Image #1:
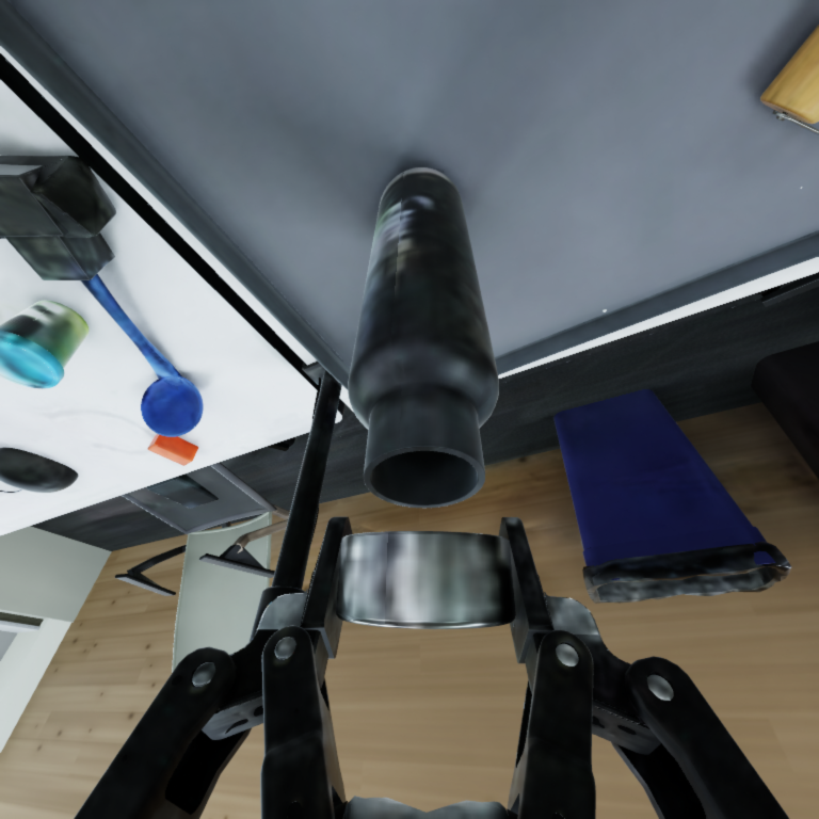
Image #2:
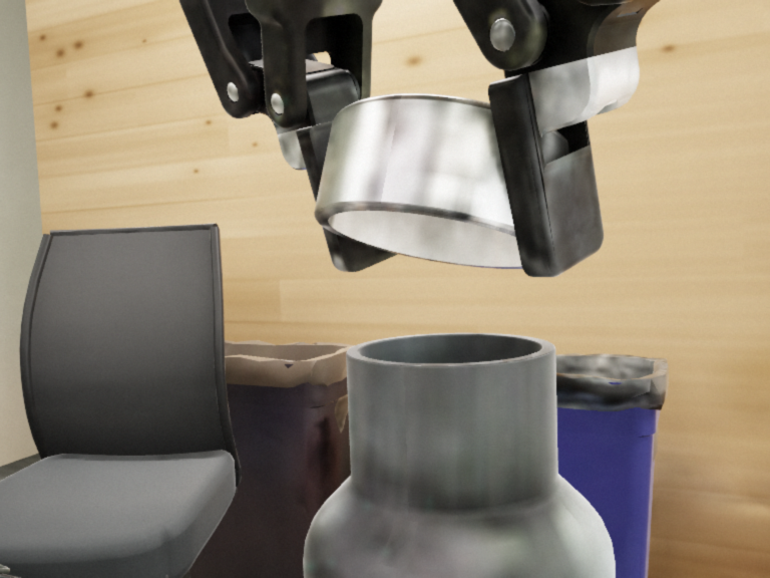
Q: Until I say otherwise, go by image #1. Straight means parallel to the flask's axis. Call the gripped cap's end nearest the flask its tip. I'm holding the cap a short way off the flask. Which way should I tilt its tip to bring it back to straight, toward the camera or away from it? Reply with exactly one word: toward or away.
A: away

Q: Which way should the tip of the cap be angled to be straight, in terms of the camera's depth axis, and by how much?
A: Away from the camera, 16°

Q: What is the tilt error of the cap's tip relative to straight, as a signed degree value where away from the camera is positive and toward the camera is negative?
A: -16°

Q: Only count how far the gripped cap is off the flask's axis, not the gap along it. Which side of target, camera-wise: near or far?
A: Near.

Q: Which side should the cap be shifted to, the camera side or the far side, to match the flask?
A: The far side, 3.5 mm.
